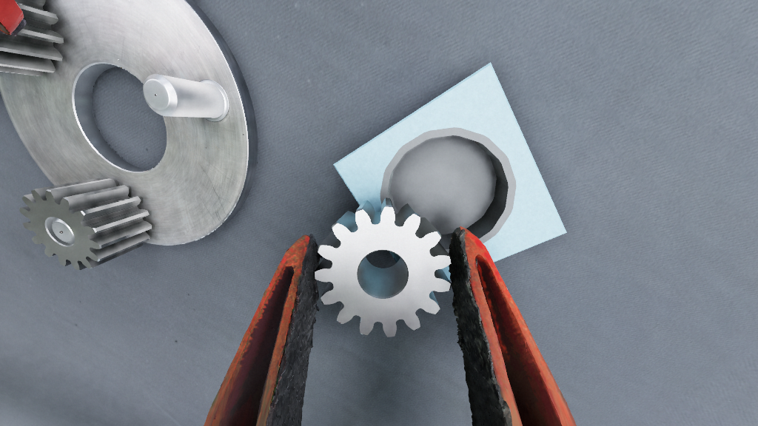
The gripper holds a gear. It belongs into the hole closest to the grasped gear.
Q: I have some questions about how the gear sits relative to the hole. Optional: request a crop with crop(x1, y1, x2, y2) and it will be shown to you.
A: crop(240, 0, 610, 370)
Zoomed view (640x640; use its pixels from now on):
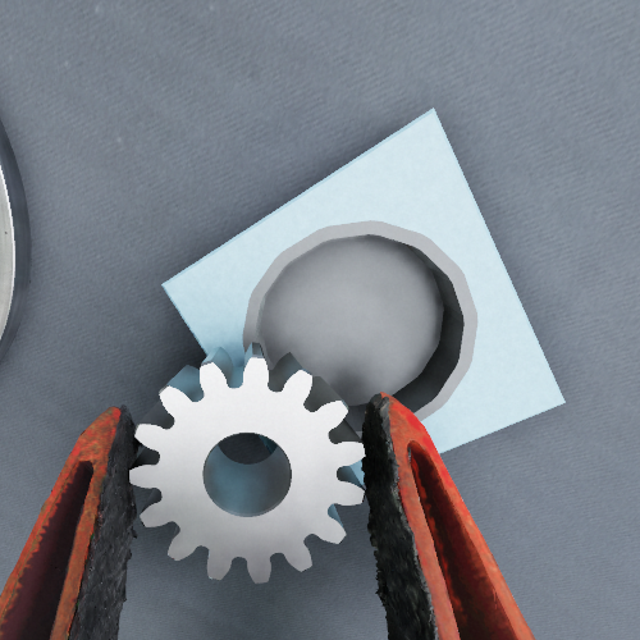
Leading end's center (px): (247, 432)
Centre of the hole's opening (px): (355, 340)
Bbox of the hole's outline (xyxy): [254, 236, 462, 431]
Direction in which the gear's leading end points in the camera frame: [0.02, -0.15, 0.99]
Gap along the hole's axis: 6.3 mm
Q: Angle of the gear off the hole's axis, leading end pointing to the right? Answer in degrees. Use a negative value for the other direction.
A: -7
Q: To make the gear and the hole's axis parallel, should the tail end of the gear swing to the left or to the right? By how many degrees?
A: Left, 7 degrees
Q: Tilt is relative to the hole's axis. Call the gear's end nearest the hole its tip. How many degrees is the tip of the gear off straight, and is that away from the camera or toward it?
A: 11°, away from the camera
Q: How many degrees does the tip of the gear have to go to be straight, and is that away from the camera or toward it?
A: 11°, toward the camera
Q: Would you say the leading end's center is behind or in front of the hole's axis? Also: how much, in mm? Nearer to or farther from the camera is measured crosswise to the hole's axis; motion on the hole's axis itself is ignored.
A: Behind, 21.6 mm
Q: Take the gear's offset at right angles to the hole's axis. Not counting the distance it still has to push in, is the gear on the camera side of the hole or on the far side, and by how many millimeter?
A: On the far side, 21.6 mm.
